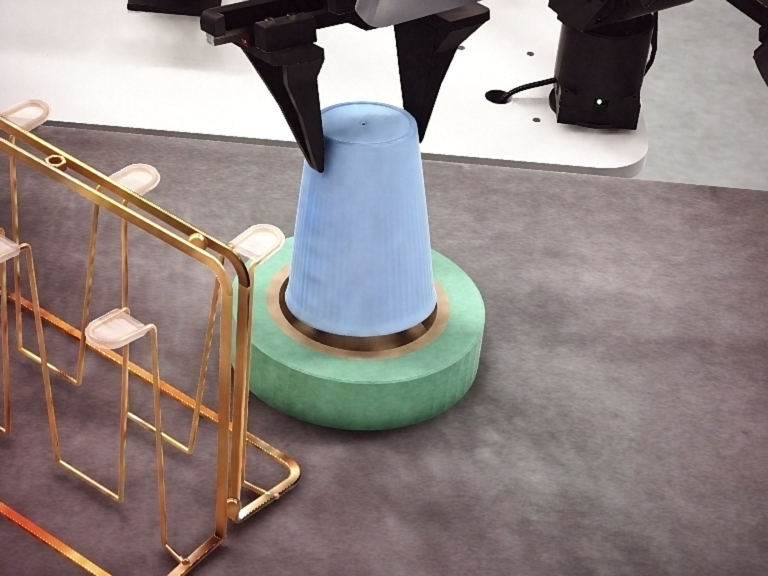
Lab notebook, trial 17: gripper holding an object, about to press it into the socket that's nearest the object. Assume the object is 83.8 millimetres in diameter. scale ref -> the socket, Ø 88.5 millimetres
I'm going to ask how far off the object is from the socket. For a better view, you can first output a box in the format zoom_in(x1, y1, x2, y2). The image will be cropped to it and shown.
zoom_in(180, 130, 520, 470)
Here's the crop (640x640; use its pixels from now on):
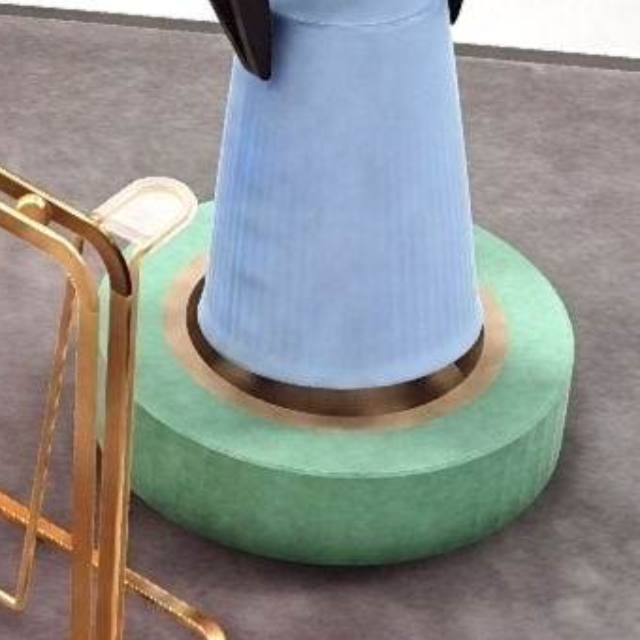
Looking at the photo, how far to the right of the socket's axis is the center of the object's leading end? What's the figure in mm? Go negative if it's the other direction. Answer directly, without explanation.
1
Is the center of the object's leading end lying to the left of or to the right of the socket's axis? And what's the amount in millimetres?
Right, 1 mm
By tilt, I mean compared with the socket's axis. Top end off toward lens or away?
away
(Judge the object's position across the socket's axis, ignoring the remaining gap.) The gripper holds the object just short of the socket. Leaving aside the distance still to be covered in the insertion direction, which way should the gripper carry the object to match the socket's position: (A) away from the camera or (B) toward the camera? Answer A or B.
A
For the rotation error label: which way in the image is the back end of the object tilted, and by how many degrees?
Left, 4°
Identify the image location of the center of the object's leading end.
[340, 315]
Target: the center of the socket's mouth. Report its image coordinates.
[335, 323]
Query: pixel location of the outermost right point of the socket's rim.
[484, 338]
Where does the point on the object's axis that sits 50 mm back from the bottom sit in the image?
[342, 165]
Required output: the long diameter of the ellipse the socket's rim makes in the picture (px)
300 px
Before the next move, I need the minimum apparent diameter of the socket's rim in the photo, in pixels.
179 px
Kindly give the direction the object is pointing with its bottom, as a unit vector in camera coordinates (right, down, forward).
[-0.02, 0.87, 0.50]
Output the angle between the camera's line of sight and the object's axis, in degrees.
60°
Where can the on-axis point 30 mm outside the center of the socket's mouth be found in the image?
[343, 241]
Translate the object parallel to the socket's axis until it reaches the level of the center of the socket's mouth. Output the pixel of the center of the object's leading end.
[338, 332]
